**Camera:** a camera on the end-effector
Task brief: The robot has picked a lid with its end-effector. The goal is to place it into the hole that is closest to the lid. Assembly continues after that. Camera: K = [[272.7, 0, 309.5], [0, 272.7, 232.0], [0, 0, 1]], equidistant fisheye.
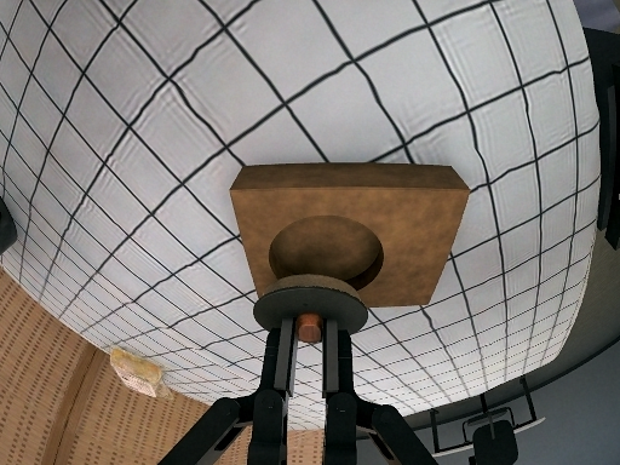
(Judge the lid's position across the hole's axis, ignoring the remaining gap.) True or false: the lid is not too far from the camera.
False
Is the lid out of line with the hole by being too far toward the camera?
No
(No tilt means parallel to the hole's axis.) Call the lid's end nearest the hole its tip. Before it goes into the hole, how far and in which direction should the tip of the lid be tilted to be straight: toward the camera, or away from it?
5° away from the camera
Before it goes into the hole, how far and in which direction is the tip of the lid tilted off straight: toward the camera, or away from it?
5° toward the camera
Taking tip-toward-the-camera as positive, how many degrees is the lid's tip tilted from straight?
5 degrees
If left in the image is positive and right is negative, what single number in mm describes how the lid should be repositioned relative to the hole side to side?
-7.3 mm
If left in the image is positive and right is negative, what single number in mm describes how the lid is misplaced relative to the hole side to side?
+7.3 mm
